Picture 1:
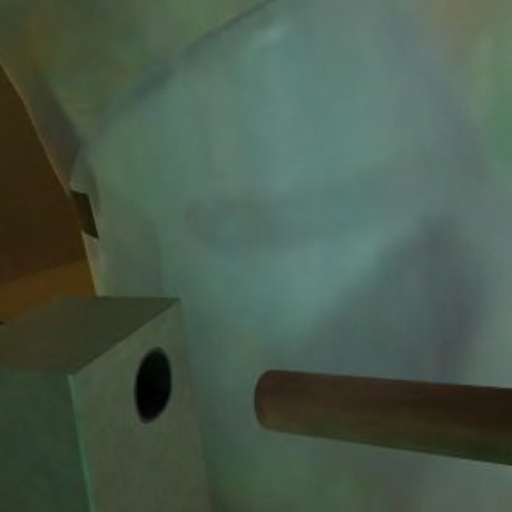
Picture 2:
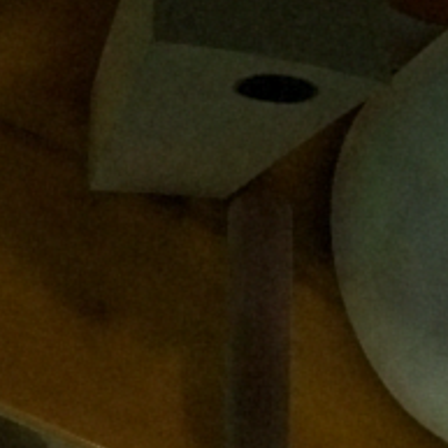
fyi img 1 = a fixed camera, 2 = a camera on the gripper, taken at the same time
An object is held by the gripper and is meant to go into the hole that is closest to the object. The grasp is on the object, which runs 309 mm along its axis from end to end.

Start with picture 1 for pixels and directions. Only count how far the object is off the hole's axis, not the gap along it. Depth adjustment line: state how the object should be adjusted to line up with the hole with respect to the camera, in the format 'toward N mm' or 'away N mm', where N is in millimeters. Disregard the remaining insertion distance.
away 3.8 mm
